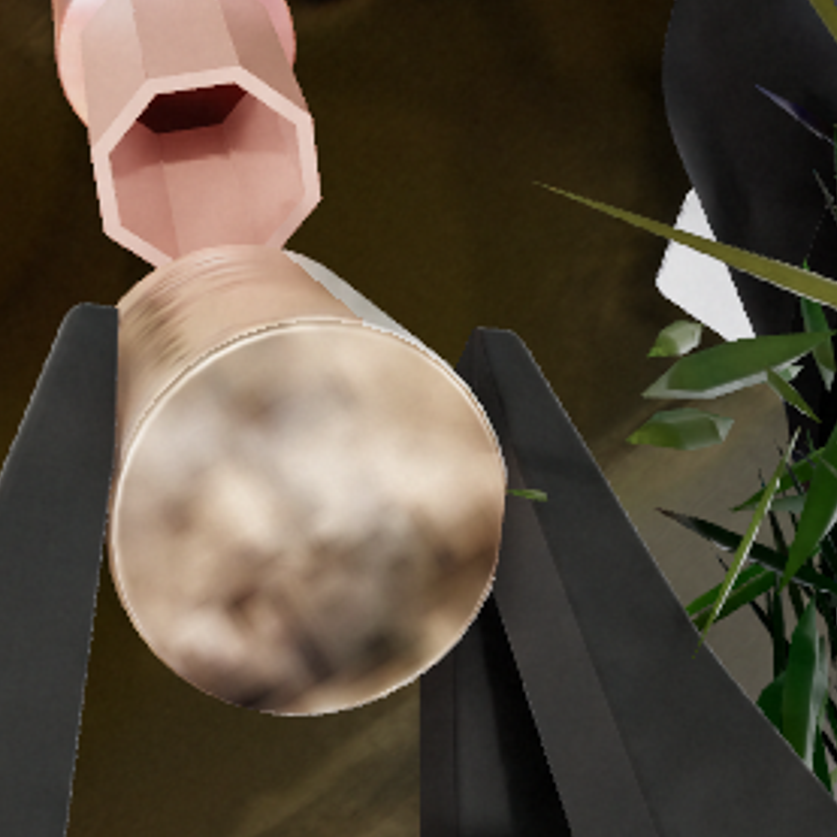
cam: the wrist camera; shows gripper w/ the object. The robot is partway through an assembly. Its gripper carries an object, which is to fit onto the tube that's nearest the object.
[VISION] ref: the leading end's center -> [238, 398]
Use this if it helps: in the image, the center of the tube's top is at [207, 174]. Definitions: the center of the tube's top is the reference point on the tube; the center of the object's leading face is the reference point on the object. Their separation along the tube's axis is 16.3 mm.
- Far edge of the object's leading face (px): [277, 544]
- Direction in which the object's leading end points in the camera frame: [-0.19, -0.11, 0.98]
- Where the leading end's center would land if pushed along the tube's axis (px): [218, 308]
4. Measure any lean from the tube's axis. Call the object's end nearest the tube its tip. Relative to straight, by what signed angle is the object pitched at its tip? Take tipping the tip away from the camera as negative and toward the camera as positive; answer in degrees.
-17.0°
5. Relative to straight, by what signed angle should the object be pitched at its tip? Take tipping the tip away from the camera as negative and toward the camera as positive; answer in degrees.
+17.0°
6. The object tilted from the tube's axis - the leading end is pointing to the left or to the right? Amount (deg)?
Left, 4.9 deg
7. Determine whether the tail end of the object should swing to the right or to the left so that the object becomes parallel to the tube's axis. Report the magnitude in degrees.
Left, 4.9 deg
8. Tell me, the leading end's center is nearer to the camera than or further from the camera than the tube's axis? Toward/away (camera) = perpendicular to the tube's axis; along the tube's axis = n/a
Further
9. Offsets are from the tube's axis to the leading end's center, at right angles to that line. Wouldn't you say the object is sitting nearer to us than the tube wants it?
No
